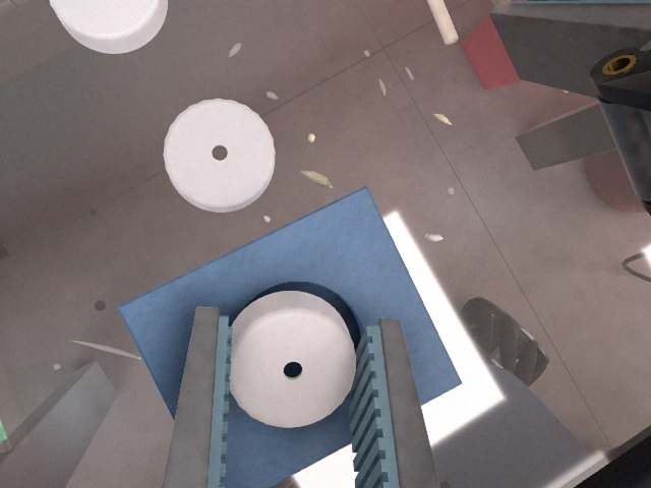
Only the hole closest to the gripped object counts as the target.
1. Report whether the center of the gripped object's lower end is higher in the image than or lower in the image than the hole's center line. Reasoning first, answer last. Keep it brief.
Leading end at [288, 350], hole at [298, 350]
Gap along the axis ≈ 5.6 mm
Pushed straight in, it lands at [286, 347]
Its miss has a component of 3.4 px up in the image
Scale that way ≈ 4.01 px/mm
Offset = 3.4 / 4.01 = 0.8 mm
Final answer: higher

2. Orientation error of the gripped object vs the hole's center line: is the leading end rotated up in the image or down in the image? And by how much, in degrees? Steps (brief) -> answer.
Leading end at [288, 350]
10 mm back along its center line: [292, 368]
If it were straight, that would be at [291, 357]
The difference has a component of 11.0 px down in the image
At about 4.43 px/mm, that's 11.0 / 4.43 = 2.5 mm
Its back end leans asin(2.5 / 10) = 14° that way, so its leading end points up in the image
Final answer: up, 14 deg
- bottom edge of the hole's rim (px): [298, 421]
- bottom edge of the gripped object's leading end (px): [287, 408]
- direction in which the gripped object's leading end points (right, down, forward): [-0.14, -0.23, 0.96]
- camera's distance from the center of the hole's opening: 16.5 cm
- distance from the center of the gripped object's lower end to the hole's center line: 2.9 mm
